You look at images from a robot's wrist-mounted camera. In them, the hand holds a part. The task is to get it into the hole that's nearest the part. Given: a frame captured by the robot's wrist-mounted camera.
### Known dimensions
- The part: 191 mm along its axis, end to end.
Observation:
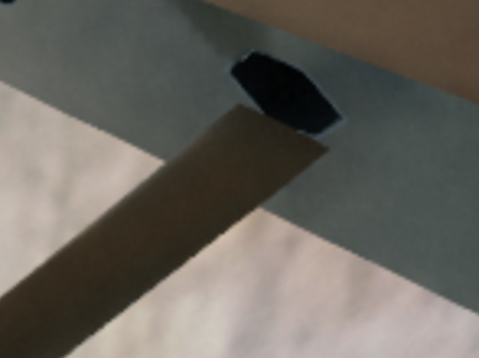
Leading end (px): [283, 125]
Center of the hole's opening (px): [283, 93]
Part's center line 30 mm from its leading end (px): [55, 308]
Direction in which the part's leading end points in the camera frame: [0.77, -0.60, 0.22]
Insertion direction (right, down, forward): [0.76, -0.58, 0.30]
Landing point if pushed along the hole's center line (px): [299, 112]
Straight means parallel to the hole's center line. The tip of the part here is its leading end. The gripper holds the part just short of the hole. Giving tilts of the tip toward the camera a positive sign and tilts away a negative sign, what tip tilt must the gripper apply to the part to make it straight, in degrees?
-5°
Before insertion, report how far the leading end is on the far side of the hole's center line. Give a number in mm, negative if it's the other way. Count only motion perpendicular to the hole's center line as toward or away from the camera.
0
